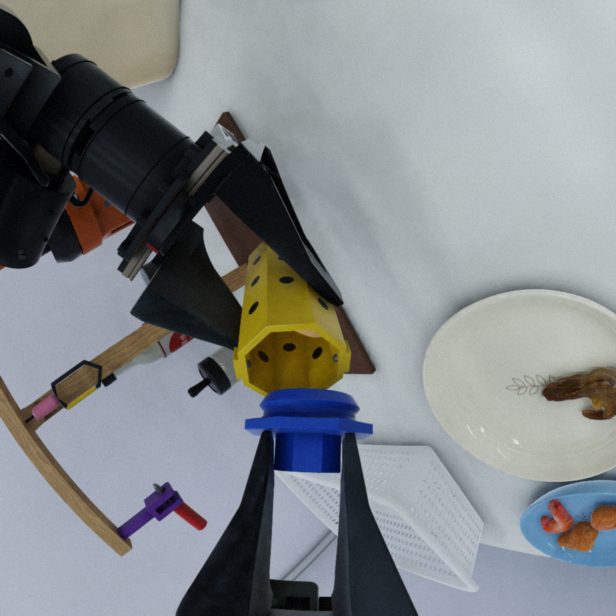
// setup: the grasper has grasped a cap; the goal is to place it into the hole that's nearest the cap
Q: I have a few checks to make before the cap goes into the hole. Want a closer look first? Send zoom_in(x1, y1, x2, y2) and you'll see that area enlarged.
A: zoom_in(190, 250, 440, 500)
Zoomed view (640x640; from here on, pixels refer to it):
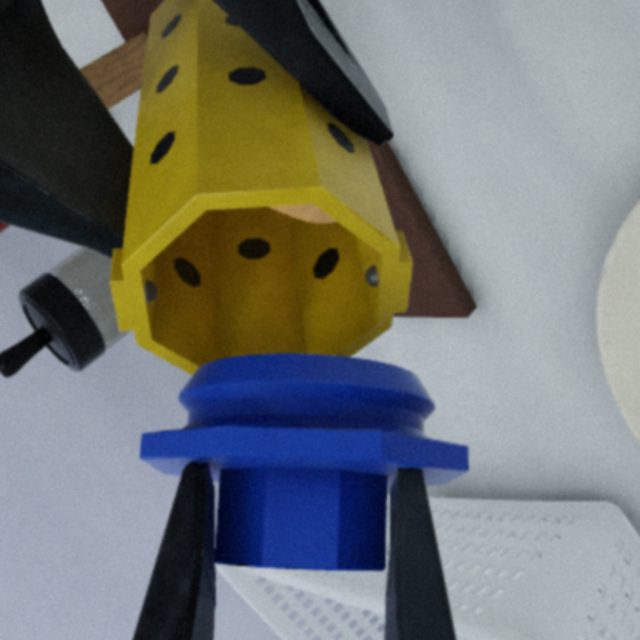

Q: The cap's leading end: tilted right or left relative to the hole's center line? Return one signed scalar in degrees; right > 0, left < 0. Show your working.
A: Leading end at (307, 380)
20 mm back along its center line: (302, 509)
If it were straight, that would be at (323, 488)
The difference has a component of 23.4 px left
At about 7.02 px/mm, that's 23.4 / 7.02 = 3.3 mm
Its tail end leans asin(3.3 / 20) = 9° that way, so its leading end points right
Final answer: 9

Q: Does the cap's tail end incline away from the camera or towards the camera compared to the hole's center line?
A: away

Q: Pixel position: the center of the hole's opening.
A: (263, 300)

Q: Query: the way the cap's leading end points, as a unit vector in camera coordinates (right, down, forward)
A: [0.04, -0.88, 0.48]

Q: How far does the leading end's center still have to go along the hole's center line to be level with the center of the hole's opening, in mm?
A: 18.7 mm

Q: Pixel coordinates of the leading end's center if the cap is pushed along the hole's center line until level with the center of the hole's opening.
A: (295, 297)
